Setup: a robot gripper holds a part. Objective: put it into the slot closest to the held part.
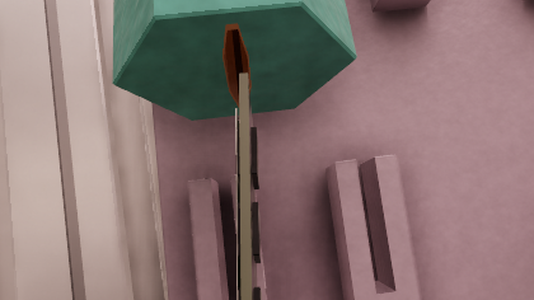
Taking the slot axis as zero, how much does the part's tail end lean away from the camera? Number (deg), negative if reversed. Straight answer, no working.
2

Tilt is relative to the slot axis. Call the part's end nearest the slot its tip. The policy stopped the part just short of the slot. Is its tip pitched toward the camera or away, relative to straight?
Its tip is pitched toward the camera.

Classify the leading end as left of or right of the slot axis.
right

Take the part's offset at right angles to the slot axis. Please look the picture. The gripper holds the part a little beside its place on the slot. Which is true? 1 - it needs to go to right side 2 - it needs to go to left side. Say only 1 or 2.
2

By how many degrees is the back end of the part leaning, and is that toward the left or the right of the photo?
5°, toward the left.

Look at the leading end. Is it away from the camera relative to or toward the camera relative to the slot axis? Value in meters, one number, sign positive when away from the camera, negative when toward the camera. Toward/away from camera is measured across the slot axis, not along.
0.000

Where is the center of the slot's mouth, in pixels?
(237, 72)

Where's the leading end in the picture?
(247, 107)

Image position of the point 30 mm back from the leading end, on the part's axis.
(250, 264)

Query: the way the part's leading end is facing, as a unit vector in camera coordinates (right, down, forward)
[-0.06, -0.91, 0.42]

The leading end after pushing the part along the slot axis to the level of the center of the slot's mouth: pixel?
(243, 70)

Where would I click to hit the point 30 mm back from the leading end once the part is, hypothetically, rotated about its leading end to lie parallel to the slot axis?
(264, 262)
